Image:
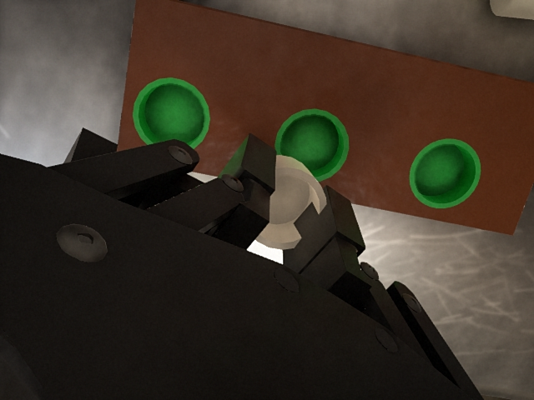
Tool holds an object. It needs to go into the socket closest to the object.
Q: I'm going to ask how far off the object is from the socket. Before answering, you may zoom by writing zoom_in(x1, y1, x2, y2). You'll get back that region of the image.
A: zoom_in(150, 40, 400, 290)
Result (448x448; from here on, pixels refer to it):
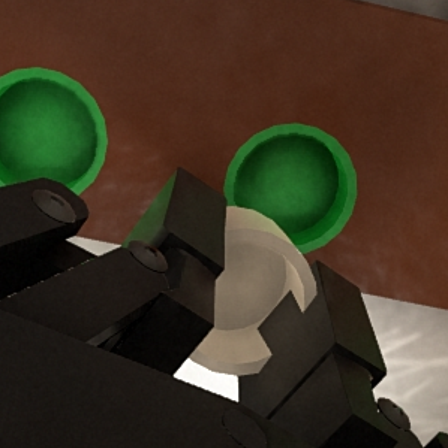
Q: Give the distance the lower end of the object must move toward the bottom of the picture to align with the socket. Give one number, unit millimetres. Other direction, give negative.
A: -5.6
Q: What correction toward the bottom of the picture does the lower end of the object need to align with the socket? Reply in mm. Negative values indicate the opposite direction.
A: -5.6
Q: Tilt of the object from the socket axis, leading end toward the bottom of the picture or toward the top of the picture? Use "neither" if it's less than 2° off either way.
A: neither
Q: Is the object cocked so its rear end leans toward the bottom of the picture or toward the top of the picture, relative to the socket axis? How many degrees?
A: 0°
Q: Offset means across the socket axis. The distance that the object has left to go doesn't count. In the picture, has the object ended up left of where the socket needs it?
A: Yes
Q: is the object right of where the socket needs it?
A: no
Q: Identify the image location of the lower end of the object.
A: (227, 272)
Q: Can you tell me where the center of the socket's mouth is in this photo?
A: (290, 190)
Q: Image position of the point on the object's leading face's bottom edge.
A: (227, 336)
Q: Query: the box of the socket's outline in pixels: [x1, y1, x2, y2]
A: [233, 132, 347, 246]
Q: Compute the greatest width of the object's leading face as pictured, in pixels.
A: 137 px
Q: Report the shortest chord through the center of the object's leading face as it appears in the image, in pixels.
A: 129 px
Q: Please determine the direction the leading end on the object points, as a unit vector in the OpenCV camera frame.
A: [-0.10, -0.29, 0.95]
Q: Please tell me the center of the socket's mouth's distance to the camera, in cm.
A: 14.3 cm
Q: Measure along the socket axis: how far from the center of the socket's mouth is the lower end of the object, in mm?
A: Hard to tell when looking along the axis: probably 28 to 43 mm. A side view would help.
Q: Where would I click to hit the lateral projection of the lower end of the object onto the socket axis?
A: (317, 231)
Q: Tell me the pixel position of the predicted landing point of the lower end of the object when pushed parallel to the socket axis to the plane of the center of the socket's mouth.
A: (218, 223)
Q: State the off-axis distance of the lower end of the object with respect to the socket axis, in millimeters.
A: 13.4 mm
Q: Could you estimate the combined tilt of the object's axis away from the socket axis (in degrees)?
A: 4°
